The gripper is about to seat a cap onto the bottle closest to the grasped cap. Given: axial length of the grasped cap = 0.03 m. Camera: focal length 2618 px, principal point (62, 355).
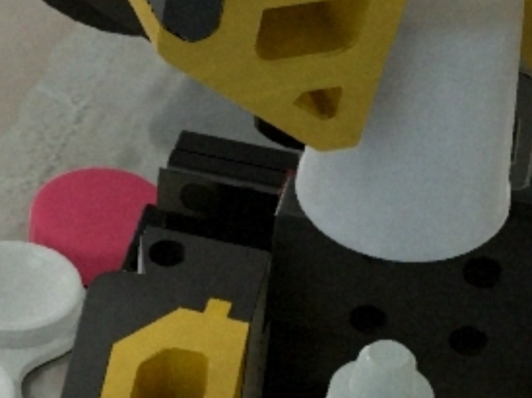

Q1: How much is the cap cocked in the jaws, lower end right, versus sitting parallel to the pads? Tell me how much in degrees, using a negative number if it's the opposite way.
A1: 0

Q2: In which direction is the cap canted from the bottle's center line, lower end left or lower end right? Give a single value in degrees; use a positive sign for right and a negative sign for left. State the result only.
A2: 0

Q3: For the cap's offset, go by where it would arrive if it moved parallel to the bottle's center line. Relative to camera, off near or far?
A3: Far

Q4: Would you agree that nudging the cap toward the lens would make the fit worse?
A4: No

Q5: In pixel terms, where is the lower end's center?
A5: (401, 195)

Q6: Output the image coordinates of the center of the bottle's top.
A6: (388, 353)

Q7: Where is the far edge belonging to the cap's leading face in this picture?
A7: (411, 132)

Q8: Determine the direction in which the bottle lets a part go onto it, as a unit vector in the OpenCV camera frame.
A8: [-0.03, 0.74, 0.67]

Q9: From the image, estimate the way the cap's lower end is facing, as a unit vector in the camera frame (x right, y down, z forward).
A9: [-0.03, 0.74, 0.67]

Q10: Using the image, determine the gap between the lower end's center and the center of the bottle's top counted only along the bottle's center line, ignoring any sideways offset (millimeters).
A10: 22.1 mm

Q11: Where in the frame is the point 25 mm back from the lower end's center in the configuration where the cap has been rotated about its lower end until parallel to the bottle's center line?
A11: (428, 16)

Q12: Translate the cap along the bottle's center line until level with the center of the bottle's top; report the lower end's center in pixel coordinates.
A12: (380, 337)
